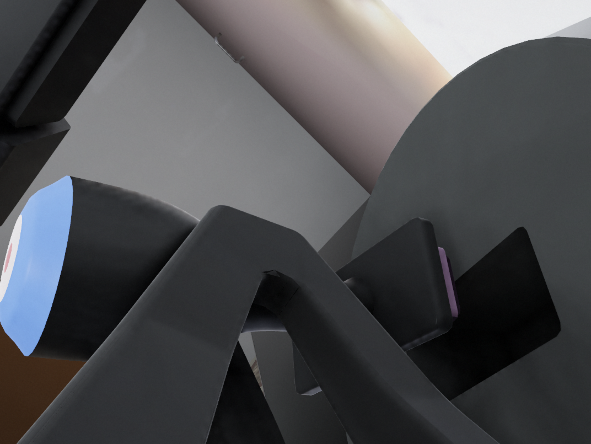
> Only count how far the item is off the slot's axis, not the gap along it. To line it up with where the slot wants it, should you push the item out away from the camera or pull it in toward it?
Pull in
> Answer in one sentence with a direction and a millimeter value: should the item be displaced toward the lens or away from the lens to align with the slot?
It should be displaced 6.5 mm toward the lens.
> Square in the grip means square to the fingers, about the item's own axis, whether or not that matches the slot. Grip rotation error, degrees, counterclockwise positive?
-20.1°
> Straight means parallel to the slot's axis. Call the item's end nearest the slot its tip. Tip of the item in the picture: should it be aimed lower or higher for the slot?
higher
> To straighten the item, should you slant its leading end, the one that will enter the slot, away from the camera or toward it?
toward
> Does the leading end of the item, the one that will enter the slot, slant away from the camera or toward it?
away
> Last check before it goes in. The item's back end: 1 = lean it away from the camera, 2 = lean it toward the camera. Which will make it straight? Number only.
1
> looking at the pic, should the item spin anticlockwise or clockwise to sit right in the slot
anticlockwise
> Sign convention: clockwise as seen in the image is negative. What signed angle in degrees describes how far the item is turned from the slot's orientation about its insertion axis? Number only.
-4.8
